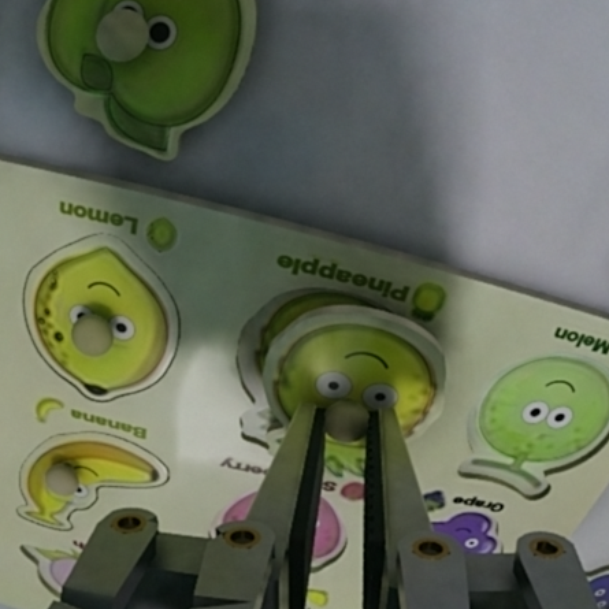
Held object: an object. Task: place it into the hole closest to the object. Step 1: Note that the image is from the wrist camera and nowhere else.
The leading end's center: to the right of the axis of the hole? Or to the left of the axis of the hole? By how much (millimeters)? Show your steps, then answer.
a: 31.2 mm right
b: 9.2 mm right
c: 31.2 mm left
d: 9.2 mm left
Leading end at [349, 400], hole at [318, 386]
Gap along the axis ≈ 9.8 mm
Pushed straight in, it lands at [349, 380]
Its miss has a component of 31.2 px to the right
Scale that way ≈ 3.39 px/mm
Offset = 31.2 / 3.39 = 9.2 mm
So: b

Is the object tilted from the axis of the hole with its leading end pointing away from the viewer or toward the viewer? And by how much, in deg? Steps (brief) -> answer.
If it were straight, the object would be seen about 37° from end-on
It's seen about 42° from end-on
Its tail end leans 42 - 37 = 5° away from the viewer, so its leading end points toward the viewer
So: 5° toward

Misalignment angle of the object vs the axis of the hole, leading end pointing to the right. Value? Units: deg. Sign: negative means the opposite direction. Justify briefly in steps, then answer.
Leading end at [349, 400]
10 mm back along its center line: [347, 425]
If it were straight, that would be at [350, 422]
The difference has a component of 2.5 px to the left
At about 3.75 px/mm, that's 2.5 / 3.75 = 0.7 mm
Its tail end leans asin(0.7 / 10) = 4° that way, so its leading end points to the right
So: 4

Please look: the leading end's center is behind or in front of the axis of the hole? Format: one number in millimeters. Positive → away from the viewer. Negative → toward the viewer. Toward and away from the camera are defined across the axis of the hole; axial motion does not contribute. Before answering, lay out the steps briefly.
Leading end at [349, 400], hole at [318, 386]
Gap along the axis ≈ 9.8 mm
Pushed straight in, it lands at [349, 380]
Its miss has a component of 5.7 px toward the viewer
Scale that way ≈ 2.77 px/mm
Offset = 5.7 / 2.77 = 2.1 mm
So: -2.1

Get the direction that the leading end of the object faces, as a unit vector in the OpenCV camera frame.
[0.06, -0.55, 0.83]

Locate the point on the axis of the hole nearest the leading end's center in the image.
[317, 406]
